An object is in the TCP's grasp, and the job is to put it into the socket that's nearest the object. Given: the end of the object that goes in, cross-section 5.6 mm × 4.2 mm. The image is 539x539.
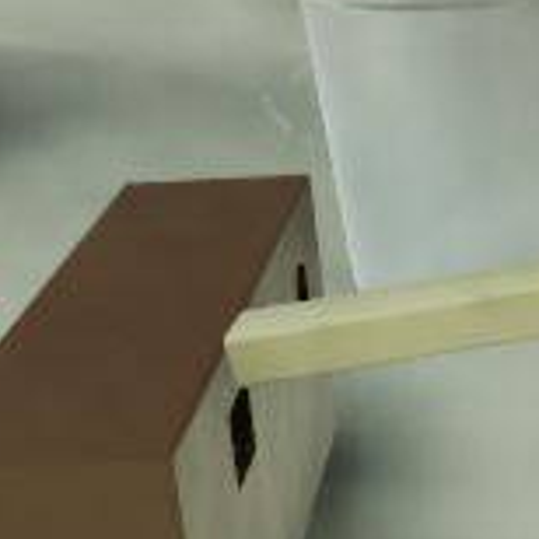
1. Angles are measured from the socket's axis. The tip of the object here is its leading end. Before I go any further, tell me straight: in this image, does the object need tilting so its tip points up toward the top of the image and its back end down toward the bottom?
Yes
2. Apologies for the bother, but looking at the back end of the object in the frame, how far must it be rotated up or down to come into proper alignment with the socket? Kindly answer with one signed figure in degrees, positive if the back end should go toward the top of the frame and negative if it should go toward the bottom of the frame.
-6°
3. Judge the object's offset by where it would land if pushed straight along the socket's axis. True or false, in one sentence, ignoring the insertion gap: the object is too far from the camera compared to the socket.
False, it is not too far from the camera.
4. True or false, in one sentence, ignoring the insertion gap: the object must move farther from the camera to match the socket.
True, it must move farther from the camera.
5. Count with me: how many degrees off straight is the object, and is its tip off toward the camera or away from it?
10 degrees, away from the camera.
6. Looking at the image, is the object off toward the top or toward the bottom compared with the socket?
It's off toward the top of the image.
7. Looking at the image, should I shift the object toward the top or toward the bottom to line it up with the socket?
Shift it toward the bottom of the image.
